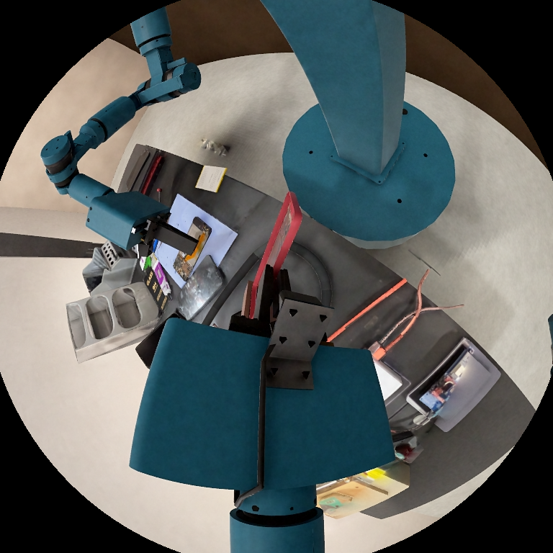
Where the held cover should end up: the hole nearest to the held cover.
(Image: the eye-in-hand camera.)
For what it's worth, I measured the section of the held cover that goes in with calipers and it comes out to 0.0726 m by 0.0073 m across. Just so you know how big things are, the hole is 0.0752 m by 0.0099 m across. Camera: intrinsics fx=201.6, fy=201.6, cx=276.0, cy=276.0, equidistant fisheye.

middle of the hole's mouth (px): (252, 312)
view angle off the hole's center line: 39 degrees
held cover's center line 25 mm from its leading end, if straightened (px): (257, 293)

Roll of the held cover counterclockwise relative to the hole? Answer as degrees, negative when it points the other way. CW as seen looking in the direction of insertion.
1

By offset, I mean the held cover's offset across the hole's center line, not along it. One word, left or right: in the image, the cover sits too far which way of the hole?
left

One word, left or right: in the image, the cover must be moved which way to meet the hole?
right

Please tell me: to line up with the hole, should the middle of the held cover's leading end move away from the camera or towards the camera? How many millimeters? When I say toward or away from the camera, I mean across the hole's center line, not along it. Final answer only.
4.2 mm towards

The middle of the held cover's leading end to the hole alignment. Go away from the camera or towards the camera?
towards
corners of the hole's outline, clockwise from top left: (251, 292), (257, 293), (254, 336), (246, 335)

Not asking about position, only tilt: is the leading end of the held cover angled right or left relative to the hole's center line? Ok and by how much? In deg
1 degree left

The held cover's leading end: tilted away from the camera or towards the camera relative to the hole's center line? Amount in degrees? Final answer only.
1 degree towards
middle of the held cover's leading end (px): (252, 305)
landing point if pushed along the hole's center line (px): (251, 309)
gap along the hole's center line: 10.4 mm
